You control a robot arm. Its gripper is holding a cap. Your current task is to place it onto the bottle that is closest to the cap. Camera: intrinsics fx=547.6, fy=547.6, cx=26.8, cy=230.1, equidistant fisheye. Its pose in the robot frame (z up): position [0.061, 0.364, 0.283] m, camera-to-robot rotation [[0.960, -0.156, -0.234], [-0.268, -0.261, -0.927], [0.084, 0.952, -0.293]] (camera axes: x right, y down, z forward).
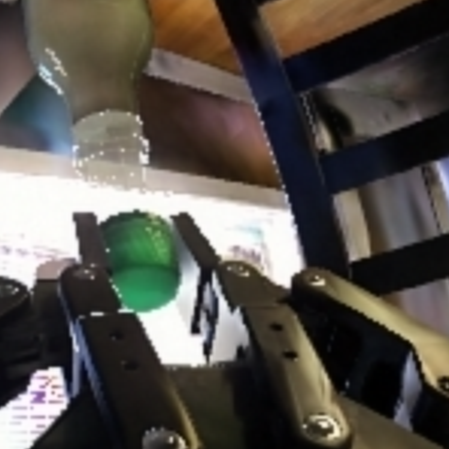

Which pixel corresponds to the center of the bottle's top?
(118, 210)

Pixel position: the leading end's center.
(131, 236)

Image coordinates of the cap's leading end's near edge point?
(128, 209)

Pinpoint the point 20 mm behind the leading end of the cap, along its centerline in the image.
(139, 290)

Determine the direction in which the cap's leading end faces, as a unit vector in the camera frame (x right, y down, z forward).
[0.00, -0.76, 0.65]

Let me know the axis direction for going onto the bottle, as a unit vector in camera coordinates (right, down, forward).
[-0.08, -0.95, 0.29]

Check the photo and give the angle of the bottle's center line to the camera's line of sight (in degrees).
72 degrees

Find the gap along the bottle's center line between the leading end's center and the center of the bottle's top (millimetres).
9.6 mm

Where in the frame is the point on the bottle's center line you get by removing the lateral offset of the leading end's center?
(122, 239)

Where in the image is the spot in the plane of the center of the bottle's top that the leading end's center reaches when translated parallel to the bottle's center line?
(127, 207)

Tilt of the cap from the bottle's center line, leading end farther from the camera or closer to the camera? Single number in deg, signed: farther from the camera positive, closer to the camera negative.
24

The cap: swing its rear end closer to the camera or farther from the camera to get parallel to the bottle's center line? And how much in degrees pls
Farther, 24 degrees

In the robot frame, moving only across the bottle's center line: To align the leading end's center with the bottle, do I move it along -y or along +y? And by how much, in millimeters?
Hard to tell from this view: somewhere between 8.0 mm -y and 5.0 mm +y. I'd look again from closer, or from another side.

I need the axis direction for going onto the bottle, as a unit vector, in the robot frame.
[0.00, 0.00, -1.00]

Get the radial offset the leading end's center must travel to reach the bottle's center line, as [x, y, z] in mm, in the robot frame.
[-2.9, -1.6, 0.0]

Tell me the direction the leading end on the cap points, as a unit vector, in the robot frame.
[-0.03, -0.40, -0.92]

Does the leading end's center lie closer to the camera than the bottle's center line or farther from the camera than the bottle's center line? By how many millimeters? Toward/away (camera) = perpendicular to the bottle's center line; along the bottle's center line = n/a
Unclear from this view: somewhere between 4.0 mm closer and 9.0 mm farther. I'd look again from closer, or from another side.

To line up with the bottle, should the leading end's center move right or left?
Left
